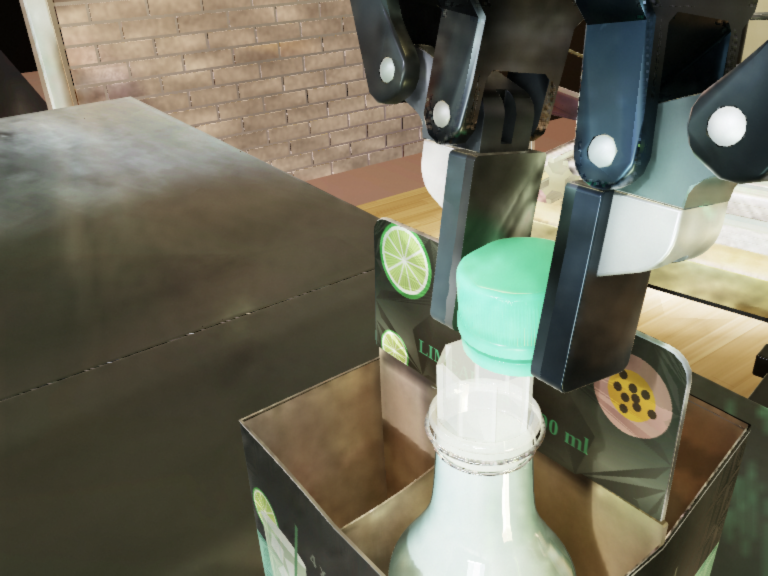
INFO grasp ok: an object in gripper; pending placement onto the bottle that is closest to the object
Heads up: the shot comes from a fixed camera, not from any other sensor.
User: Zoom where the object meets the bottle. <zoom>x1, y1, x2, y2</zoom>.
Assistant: <zoom>340, 190, 620, 470</zoom>
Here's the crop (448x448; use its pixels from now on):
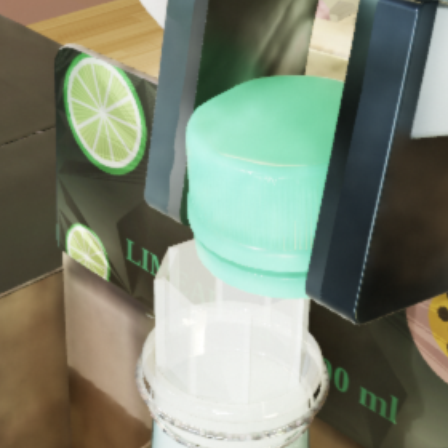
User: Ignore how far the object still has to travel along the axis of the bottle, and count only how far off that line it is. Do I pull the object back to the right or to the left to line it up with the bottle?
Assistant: left
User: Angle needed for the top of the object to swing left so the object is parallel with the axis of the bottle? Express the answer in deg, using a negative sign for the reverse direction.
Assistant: -4
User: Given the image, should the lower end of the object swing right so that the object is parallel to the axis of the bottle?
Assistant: no
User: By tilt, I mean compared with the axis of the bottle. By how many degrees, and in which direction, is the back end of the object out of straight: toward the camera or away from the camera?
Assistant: 3°, toward the camera
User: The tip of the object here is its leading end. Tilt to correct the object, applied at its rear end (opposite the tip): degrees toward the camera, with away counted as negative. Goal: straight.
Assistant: -3°
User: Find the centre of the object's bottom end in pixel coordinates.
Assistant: (291, 239)
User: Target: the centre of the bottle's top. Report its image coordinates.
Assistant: (232, 273)
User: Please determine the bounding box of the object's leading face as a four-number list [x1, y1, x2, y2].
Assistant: [195, 188, 391, 299]
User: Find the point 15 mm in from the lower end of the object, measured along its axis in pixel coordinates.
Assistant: (289, 140)
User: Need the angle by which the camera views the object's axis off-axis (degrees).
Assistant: 55°
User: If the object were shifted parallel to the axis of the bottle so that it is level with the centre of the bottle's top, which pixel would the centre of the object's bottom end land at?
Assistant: (290, 273)
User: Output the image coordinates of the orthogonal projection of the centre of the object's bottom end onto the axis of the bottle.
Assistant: (233, 239)
